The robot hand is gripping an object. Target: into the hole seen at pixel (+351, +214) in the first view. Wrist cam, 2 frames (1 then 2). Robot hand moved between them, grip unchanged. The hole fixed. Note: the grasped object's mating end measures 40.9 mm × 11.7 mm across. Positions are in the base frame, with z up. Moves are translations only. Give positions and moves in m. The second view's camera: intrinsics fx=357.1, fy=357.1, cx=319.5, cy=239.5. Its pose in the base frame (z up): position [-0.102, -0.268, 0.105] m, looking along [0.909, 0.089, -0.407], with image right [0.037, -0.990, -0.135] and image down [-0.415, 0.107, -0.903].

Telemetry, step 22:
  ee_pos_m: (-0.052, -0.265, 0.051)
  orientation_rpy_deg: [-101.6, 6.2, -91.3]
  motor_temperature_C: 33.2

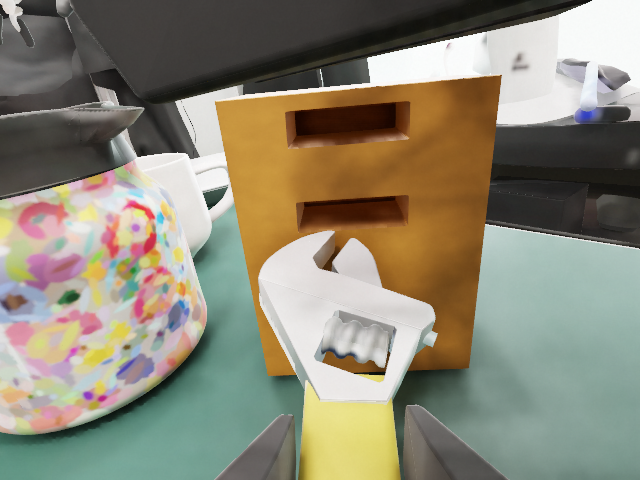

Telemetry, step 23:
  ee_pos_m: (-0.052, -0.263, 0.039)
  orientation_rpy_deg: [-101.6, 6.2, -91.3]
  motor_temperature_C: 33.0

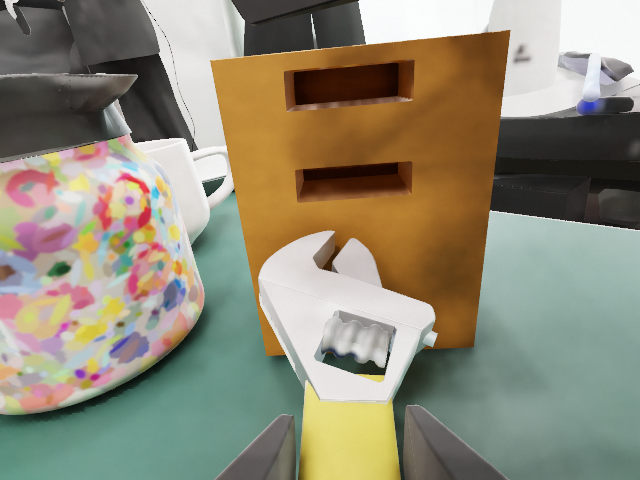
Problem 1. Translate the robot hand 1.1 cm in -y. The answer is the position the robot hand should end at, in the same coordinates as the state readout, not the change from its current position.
(-0.052, -0.274, 0.039)

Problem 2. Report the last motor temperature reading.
33.0 C

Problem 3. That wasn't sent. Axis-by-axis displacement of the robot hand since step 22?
(0.000, 0.002, -0.012)
